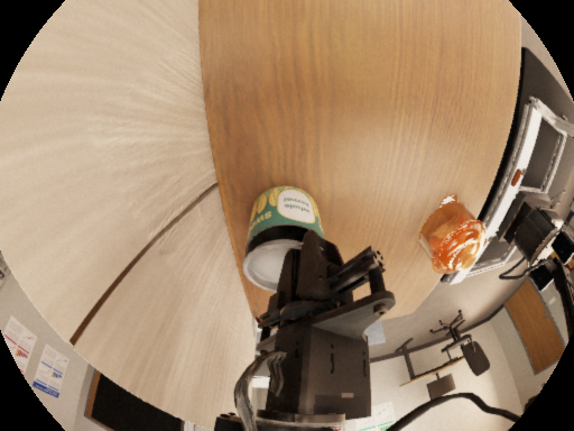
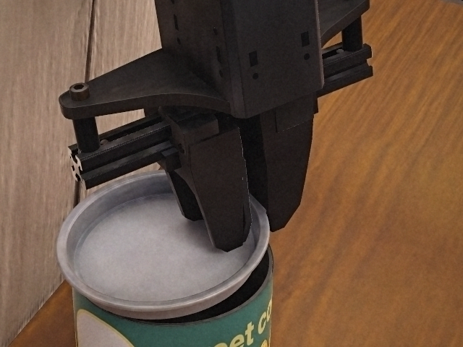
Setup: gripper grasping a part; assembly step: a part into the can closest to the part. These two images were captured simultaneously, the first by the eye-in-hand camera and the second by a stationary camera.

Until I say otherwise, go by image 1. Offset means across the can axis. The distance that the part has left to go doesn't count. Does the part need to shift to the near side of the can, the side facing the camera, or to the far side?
near
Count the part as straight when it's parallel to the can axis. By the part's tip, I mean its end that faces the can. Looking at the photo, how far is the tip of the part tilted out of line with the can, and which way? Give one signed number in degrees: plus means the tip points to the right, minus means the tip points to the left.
4°
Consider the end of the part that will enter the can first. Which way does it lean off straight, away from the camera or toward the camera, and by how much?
Toward the camera, 4°
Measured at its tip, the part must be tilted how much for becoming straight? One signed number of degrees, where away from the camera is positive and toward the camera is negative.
+4°
